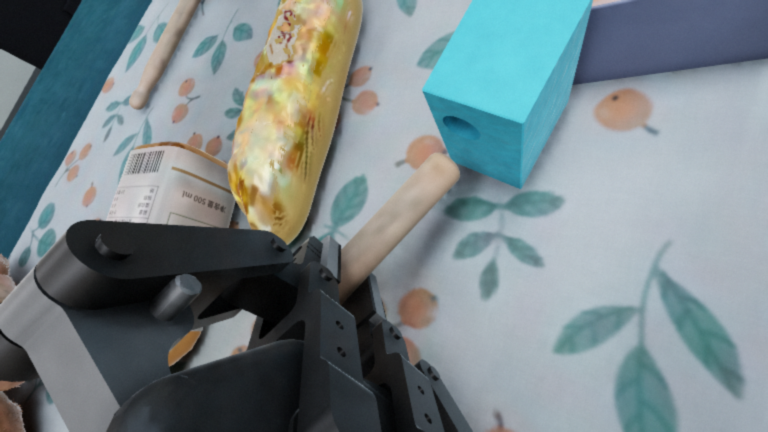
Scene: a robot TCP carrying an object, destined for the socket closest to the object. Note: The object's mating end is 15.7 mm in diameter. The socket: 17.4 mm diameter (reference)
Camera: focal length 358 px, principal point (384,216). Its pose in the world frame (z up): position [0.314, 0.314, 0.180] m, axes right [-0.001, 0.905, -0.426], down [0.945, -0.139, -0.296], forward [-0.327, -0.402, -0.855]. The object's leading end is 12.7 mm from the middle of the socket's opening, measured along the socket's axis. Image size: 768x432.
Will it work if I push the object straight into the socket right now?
No. Swing the object's tail end 14 deg right, pivoting on its leading end. Shift the object 3 mm left and 5 mm toward the camera. Then slide it straight in.
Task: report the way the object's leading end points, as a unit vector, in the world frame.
[-0.70, 0.70, -0.12]
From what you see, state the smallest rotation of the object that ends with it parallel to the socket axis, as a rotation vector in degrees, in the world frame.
[4, 6, 12]
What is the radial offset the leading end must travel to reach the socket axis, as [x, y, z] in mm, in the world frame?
[-0.2, -0.3, 5.5]
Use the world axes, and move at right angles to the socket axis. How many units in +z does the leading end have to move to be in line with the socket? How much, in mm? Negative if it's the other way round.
5
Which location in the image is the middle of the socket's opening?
(461,128)
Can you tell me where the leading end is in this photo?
(451,160)
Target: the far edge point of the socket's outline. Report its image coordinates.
(458,134)
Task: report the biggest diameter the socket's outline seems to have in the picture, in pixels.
42 px
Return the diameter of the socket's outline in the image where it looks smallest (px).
16 px
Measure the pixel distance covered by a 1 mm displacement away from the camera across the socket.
0.9
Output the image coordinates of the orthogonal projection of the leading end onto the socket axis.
(446,154)
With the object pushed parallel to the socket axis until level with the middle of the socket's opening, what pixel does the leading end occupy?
(465,135)
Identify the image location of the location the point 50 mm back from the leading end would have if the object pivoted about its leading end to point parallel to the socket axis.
(393,264)
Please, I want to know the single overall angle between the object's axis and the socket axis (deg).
14 deg
